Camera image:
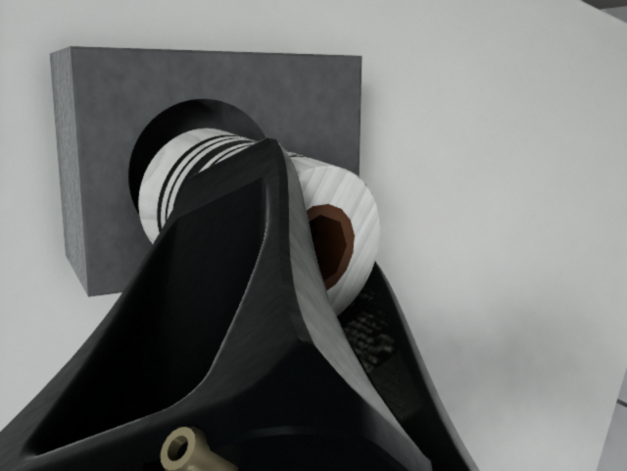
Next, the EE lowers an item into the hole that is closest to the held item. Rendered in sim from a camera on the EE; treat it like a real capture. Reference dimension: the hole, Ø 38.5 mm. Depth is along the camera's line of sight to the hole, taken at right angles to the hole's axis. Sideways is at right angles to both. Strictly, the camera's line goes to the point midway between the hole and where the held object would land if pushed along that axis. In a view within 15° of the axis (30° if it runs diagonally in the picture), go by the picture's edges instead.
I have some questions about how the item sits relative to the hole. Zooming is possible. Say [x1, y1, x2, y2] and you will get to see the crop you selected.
[20, 0, 380, 360]
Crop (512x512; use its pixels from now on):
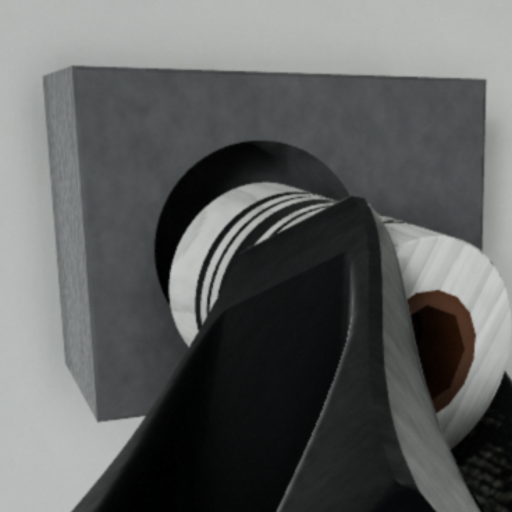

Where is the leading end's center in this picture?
[260, 279]

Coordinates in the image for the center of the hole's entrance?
[263, 250]

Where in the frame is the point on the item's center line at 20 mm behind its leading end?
[321, 309]

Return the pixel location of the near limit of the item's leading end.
[177, 243]

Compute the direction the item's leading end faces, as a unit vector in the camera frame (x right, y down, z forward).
[-0.62, -0.28, 0.74]

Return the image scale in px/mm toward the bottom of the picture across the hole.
5.6

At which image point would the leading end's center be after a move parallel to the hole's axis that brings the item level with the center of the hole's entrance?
[251, 275]

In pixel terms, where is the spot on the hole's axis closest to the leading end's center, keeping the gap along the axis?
[272, 253]

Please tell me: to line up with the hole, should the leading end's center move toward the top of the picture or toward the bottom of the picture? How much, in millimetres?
5 mm up

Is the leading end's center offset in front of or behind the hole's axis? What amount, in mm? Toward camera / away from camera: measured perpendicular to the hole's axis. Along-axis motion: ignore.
0 mm

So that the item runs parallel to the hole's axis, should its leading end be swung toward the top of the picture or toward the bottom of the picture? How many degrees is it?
0°

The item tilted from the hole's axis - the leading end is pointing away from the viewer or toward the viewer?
toward

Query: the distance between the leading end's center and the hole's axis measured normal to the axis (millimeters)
5
